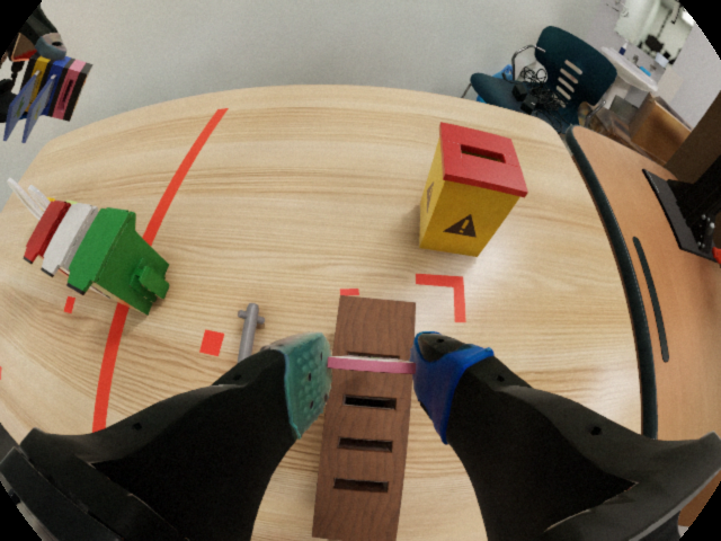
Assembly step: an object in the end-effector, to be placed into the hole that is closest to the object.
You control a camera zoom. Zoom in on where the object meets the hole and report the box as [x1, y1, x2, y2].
[310, 250, 450, 390]
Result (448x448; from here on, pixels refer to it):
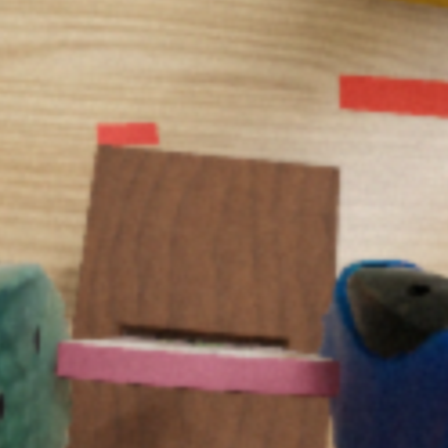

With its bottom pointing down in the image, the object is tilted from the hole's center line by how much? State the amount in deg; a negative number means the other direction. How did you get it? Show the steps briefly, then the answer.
Bottom at (201, 351)
50 mm back along its center line: (199, 361)
If it were straight, that would be at (230, 289)
The difference has a component of 70.7 px down in the image
At about 8.17 px/mm, that's 70.7 / 8.17 = 8.7 mm
Its upper end leans asin(8.7 / 50) = 10° that way, so its bottom points up in the image
Final answer: -10

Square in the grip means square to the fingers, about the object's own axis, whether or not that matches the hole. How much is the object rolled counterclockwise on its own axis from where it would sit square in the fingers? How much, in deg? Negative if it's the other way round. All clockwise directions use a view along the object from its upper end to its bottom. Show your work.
Across its bottom, its midline runs from (127, 345) to (276, 356)
Square in the fingers, that would run from (126, 353) to (276, 348)
So it's rolled about 6° clockwise
Final answer: -6

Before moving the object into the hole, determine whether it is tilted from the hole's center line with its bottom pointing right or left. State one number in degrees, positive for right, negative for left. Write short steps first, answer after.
Bottom at (201, 351)
50 mm back along its center line: (199, 361)
If it were straight, that would be at (230, 289)
The difference has a component of 31.4 px left
At about 8.37 px/mm, that's 31.4 / 8.37 = 3.8 mm
Its upper end leans asin(3.8 / 50) = 4° that way, so its bottom points right
Final answer: 4

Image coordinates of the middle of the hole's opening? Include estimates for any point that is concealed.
(202, 351)

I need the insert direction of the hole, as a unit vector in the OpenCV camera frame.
[-0.03, 0.44, 0.90]

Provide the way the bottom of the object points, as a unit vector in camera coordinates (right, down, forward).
[0.05, 0.28, 0.96]

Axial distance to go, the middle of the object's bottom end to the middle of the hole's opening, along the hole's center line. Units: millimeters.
Unclear when looking along the axis: about 0 to 7 mm. A side view would help.

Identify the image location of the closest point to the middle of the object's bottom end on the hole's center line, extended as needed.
(203, 350)

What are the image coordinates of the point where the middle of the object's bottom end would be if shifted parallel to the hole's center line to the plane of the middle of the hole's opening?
(201, 353)

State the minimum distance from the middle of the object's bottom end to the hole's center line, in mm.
0.4 mm

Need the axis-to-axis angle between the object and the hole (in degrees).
11 degrees
